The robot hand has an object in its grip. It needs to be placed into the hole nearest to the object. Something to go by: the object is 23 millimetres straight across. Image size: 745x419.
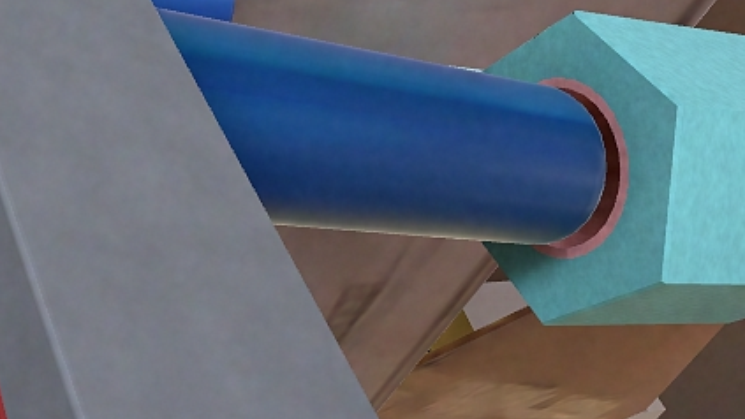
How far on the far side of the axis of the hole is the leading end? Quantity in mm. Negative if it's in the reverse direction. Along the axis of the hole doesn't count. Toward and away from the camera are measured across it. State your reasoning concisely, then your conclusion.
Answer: Leading end at (539, 164), hole at (557, 166)
Gap along the axis ≈ 5.1 mm
Pushed straight in, it lands at (566, 165)
Its miss has a component of 8.8 px to the near side
Scale that way ≈ 5.04 px/mm
Offset = 8.8 / 5.04 = 1.7 mm
So: -1.7
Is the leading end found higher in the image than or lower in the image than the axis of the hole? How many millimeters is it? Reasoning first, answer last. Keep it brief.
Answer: Leading end at (539, 164), hole at (557, 166)
Gap along the axis ≈ 5.1 mm
Pushed straight in, it lands at (566, 165)
Its miss has a component of 1.1 px toward the top of the picture
Scale that way ≈ 6.79 px/mm
Offset = 1.1 / 6.79 = 0.2 mm
So: 0.2 mm higher
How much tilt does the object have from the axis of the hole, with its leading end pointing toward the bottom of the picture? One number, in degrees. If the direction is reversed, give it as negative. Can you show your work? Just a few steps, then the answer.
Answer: Leading end at (539, 164)
50 mm back along its center line: (276, 127)
If it were straight, that would be at (242, 144)
The difference has a component of 18.3 px toward the top of the picture
At about 8.1 px/mm, that's 18.3 / 8.1 = 2.3 mm
Its back end leans asin(2.3 / 50) = 3° that way, so its leading end points toward the bottom of the picture
So: 3
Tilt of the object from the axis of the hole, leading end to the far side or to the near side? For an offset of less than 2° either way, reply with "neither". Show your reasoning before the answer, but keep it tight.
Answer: If it were straight, the object would be seen about 46° from end-on
It's seen about 38° from end-on
Its back end leans 46 - 38 = 8° to the near side, so its leading end points to the far side
So: far side
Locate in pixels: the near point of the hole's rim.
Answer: (620, 170)
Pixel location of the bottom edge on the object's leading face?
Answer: (536, 245)
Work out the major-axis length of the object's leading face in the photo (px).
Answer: 159
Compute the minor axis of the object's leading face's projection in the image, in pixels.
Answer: 131
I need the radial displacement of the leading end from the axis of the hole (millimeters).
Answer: 1.8
